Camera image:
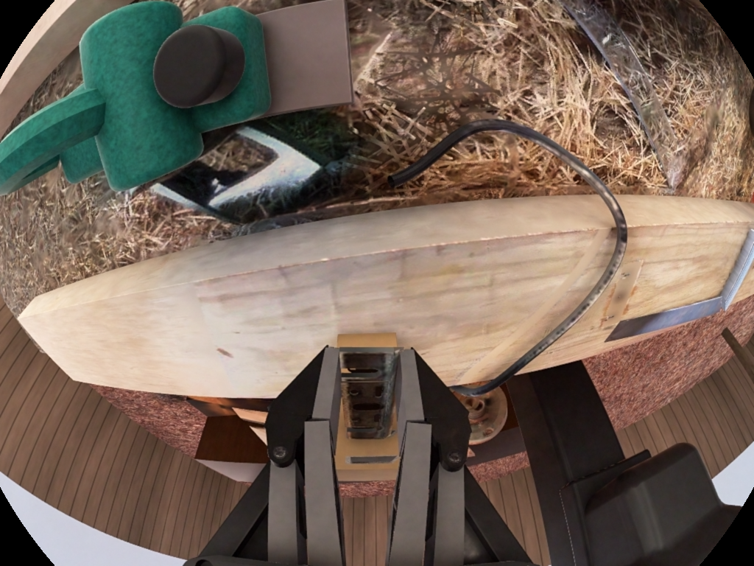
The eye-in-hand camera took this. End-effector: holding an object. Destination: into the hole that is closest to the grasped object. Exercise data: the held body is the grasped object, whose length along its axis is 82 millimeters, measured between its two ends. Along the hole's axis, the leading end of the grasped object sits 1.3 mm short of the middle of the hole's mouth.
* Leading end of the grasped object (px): (369, 437)
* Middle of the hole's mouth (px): (373, 434)
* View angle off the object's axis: 26°
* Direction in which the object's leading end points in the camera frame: [-0.03, 0.83, 0.56]
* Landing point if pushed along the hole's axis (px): (369, 438)
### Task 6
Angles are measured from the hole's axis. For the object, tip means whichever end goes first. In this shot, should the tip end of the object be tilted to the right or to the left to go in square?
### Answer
It should be tilted to the right.
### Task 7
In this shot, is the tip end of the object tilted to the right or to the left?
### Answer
It's tilted to the left.
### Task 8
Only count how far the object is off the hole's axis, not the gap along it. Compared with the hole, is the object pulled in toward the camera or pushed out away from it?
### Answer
Pulled in
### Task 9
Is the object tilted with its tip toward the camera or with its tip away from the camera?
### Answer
It's tilted 3° with its tip toward the camera.
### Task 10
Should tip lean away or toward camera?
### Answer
away
